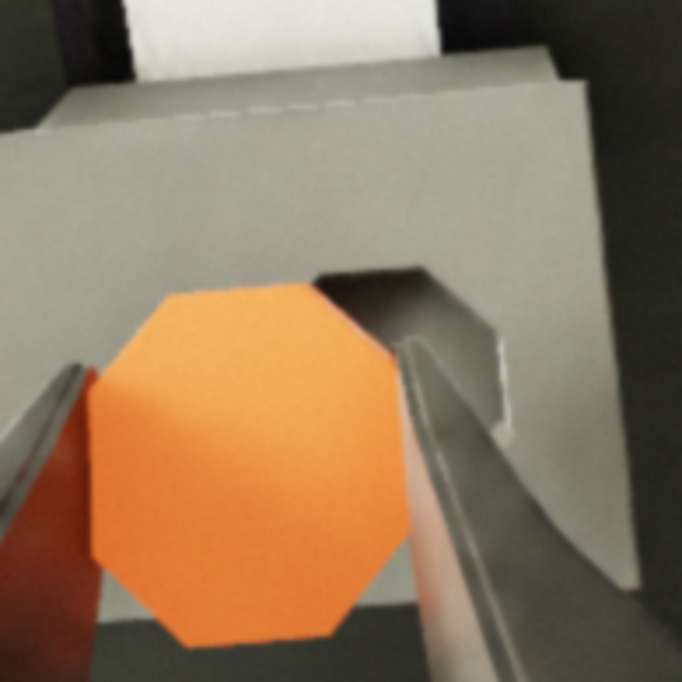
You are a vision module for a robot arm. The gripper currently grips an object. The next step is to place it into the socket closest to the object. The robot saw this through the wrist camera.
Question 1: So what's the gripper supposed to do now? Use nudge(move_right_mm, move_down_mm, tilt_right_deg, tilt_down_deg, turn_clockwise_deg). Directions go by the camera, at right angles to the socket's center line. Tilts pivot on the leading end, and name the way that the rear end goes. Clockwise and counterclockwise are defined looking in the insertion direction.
nudge(11.3, 4.5, -4, 9, 0)
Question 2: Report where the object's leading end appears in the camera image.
x=262, y=432
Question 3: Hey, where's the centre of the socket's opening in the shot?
x=382, y=395
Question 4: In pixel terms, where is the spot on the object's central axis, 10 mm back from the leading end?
x=254, y=445
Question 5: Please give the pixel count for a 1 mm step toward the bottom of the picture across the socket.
7.8
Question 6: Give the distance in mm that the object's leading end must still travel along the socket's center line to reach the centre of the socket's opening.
Can't tell exactly when looking along the axis: probably 26 to 44 mm. A side view would settle it.
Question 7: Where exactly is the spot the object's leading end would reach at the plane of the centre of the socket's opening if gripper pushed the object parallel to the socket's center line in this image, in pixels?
x=295, y=358
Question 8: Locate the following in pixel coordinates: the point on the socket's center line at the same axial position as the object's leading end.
x=371, y=479
